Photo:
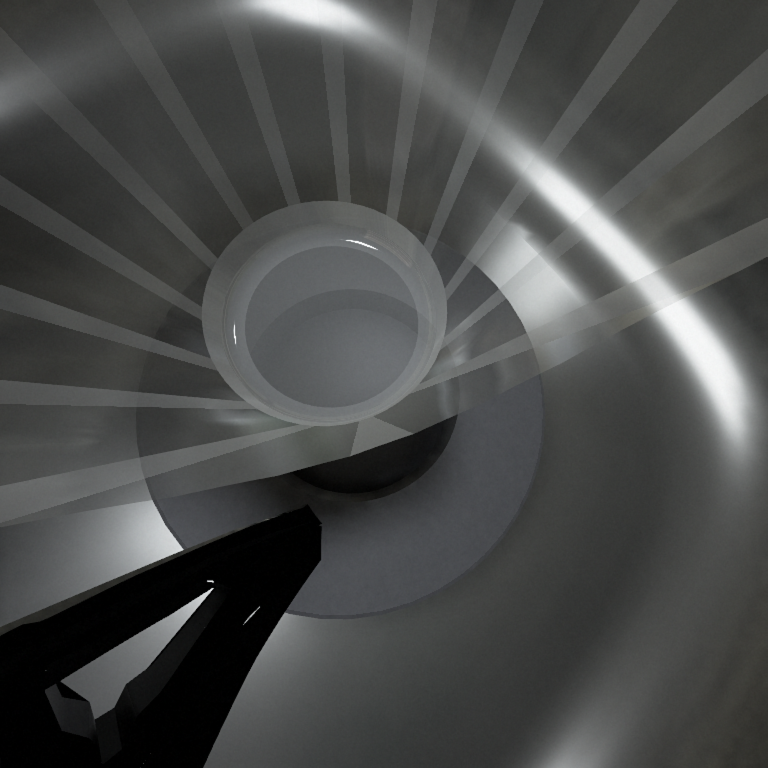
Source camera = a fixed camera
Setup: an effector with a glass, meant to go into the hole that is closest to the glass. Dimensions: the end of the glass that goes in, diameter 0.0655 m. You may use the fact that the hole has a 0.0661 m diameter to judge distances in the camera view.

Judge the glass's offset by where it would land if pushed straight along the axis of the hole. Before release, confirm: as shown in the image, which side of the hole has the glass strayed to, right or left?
Left
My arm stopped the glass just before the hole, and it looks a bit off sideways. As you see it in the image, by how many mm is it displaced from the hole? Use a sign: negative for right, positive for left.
+3 mm
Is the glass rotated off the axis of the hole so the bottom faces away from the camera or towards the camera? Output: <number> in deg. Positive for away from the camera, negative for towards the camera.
1
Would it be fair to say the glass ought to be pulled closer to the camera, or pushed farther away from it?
pulled
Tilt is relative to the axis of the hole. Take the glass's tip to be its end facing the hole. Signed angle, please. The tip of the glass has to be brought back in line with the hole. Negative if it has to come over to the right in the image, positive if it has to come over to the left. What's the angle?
3°
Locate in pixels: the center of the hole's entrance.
[354, 386]
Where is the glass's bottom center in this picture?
[333, 322]
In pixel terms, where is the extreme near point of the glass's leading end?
[348, 418]
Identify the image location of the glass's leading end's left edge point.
[233, 336]
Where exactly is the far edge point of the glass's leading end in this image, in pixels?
[320, 237]
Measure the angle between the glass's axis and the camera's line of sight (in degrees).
25°
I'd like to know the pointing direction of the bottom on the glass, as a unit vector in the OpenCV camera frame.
[-0.05, 0.19, 0.98]
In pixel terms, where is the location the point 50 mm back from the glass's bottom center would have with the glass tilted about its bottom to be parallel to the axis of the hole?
[300, 161]
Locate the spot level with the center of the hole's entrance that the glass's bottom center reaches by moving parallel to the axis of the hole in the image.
[334, 325]
